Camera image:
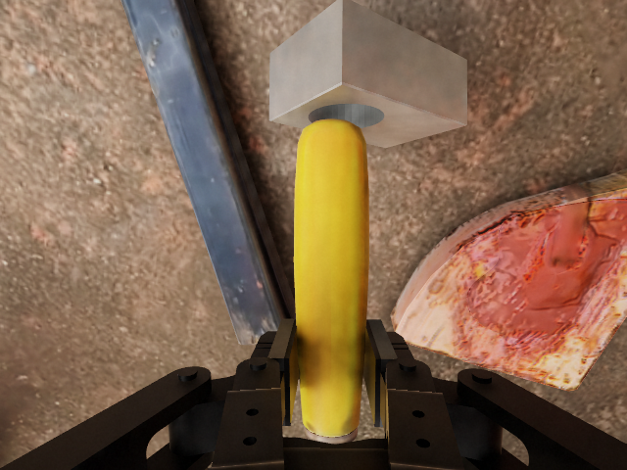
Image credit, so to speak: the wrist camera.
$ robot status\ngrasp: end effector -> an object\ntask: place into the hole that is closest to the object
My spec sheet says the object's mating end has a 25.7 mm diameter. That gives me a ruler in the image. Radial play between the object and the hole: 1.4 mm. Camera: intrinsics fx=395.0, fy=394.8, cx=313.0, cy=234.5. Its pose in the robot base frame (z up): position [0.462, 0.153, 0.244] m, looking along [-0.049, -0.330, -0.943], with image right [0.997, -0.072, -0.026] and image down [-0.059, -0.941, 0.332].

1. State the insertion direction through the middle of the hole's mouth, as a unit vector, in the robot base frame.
[0.07, 0.93, -0.37]

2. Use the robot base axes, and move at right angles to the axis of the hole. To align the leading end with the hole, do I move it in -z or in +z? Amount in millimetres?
-z, 5 mm

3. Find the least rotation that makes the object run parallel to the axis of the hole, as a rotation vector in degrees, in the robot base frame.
[-5, 0, 0]

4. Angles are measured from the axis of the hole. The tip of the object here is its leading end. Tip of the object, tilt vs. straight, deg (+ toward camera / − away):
5.1°

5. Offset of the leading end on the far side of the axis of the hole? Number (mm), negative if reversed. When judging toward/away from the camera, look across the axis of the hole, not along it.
-5

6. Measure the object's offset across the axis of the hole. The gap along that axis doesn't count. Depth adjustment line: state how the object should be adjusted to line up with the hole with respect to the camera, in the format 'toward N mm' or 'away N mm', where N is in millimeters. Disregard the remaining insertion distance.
away 5 mm

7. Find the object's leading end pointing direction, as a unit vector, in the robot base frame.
[0.06, 0.96, -0.29]

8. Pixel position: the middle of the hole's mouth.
[345, 117]

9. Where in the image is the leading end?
[331, 122]

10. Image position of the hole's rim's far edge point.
[345, 129]

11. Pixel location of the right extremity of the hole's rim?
[384, 117]

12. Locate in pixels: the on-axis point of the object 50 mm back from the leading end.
[331, 259]

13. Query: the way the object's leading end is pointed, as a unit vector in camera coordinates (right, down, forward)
[0.00, -1.00, -0.05]

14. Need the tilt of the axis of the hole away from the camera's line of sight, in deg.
71.1°

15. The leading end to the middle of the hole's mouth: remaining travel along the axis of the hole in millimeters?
4 mm

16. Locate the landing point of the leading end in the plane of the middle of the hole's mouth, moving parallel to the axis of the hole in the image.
[332, 113]

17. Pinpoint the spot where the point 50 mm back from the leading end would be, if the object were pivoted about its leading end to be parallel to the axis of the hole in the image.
[330, 260]
